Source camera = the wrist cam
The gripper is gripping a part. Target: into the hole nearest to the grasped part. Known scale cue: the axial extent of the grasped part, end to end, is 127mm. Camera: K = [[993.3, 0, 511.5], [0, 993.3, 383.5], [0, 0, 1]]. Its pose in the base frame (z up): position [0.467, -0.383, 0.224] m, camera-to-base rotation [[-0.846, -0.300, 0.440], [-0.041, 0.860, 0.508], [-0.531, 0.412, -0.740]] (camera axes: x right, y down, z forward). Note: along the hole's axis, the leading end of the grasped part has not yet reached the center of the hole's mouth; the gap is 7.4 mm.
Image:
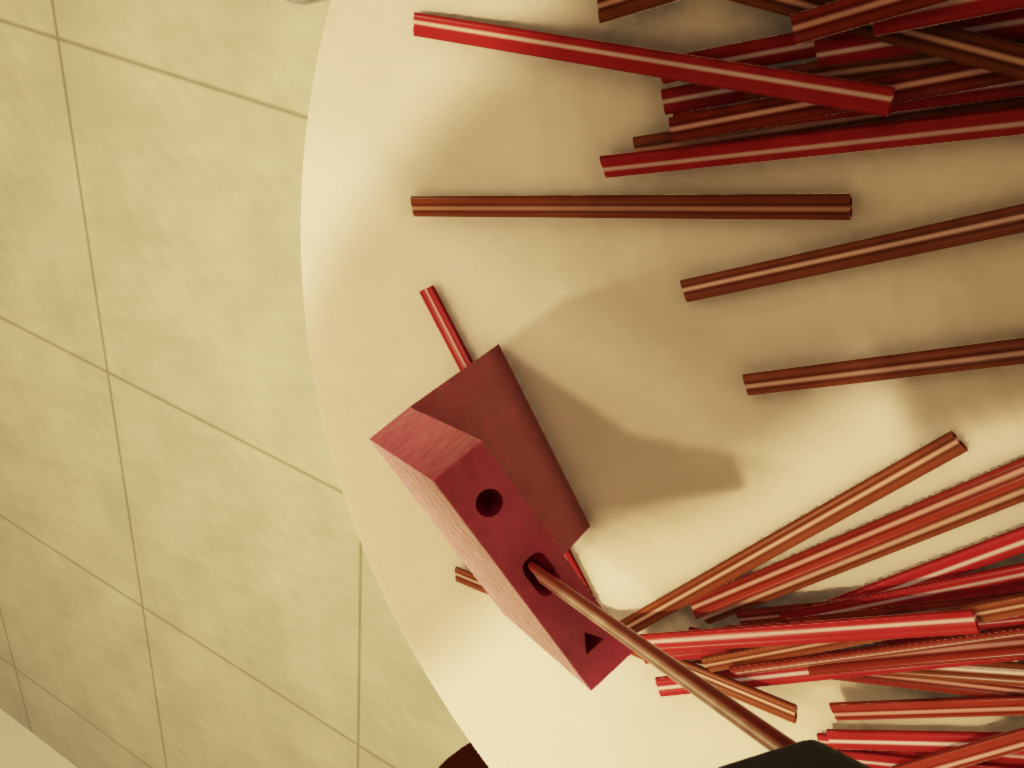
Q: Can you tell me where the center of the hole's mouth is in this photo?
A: (541, 574)

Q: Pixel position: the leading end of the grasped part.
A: (537, 573)

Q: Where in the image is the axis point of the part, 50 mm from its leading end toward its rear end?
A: (630, 639)

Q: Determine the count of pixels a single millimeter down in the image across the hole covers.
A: 4.3

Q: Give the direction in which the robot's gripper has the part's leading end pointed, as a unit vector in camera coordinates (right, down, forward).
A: [-0.29, -0.04, 0.96]

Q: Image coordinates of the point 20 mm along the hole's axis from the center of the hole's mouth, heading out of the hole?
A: (580, 602)

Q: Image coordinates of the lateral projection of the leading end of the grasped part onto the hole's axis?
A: (555, 584)

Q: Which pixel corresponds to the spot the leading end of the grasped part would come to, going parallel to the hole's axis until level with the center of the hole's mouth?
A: (524, 563)

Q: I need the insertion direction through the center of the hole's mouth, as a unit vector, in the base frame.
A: [0.75, 0.39, -0.53]

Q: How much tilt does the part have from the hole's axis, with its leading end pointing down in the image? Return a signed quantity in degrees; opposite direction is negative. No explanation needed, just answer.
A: 4

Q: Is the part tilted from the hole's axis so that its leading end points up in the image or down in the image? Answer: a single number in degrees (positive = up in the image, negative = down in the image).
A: -4

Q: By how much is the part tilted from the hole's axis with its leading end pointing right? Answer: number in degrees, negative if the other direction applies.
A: 5

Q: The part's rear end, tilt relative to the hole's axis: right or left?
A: Left

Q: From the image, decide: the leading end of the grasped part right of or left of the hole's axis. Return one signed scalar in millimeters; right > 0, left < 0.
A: -4

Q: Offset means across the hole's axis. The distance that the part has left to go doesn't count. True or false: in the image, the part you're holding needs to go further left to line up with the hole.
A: False

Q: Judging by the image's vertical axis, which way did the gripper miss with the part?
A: Up

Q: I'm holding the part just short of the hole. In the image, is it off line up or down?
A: up

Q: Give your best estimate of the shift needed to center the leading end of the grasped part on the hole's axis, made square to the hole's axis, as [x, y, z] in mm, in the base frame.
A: [-3.4, 3.2, -2.4]

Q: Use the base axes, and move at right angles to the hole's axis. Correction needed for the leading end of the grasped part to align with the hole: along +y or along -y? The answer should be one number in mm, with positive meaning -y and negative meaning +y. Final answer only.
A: -3

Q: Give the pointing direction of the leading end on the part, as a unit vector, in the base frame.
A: [0.68, 0.46, -0.57]
